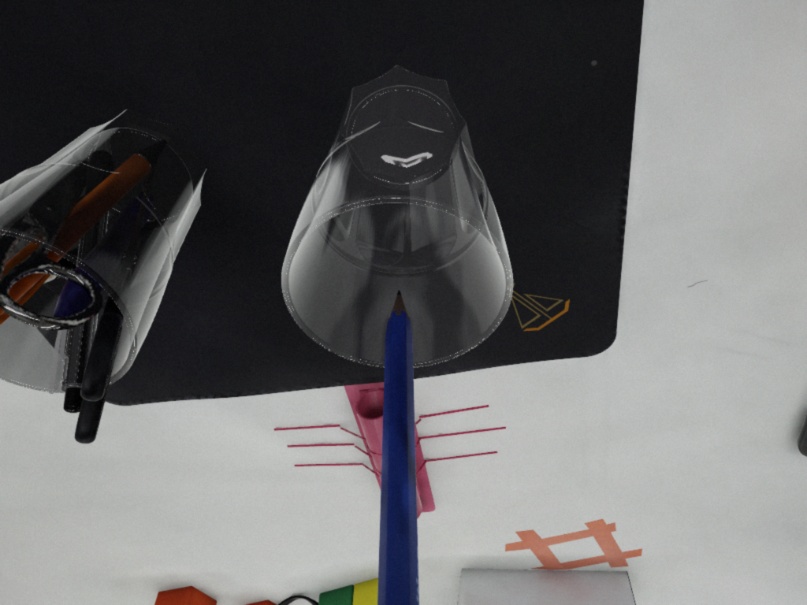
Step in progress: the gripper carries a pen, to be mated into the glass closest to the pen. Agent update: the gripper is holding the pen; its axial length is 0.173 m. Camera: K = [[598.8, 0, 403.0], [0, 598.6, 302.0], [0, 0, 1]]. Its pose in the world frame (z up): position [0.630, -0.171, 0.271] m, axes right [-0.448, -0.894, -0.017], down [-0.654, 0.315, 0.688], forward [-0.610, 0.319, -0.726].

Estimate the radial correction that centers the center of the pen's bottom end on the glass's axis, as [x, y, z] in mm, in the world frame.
[-4.7, 3.3, 0.0]

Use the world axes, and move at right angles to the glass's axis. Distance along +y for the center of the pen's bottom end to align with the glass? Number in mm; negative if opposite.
3.3

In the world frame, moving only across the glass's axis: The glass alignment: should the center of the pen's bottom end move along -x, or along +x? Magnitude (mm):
-x, 4.7 mm

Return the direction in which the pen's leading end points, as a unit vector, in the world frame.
[-0.09, 0.07, -0.99]

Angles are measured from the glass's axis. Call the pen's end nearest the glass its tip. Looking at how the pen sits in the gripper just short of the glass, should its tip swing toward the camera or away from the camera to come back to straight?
Its tip should swing 7° toward the camera.

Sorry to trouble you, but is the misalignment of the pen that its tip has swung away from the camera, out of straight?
Yes

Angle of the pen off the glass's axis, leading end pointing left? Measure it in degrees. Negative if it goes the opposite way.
1

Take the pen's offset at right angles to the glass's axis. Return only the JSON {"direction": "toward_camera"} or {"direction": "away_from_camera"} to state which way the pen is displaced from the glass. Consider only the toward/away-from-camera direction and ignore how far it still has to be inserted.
{"direction": "toward_camera"}

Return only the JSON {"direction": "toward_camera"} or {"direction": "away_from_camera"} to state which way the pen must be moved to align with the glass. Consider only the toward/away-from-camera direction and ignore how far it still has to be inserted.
{"direction": "away_from_camera"}

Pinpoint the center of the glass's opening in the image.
(397, 294)

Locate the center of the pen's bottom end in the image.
(399, 290)

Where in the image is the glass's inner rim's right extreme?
(505, 298)

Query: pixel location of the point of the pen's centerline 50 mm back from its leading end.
(398, 403)

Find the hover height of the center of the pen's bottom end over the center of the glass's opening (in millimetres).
4.2 mm

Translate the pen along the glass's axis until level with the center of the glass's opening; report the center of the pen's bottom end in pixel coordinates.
(399, 282)

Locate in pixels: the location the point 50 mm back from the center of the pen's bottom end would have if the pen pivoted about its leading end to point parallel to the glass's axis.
(394, 417)
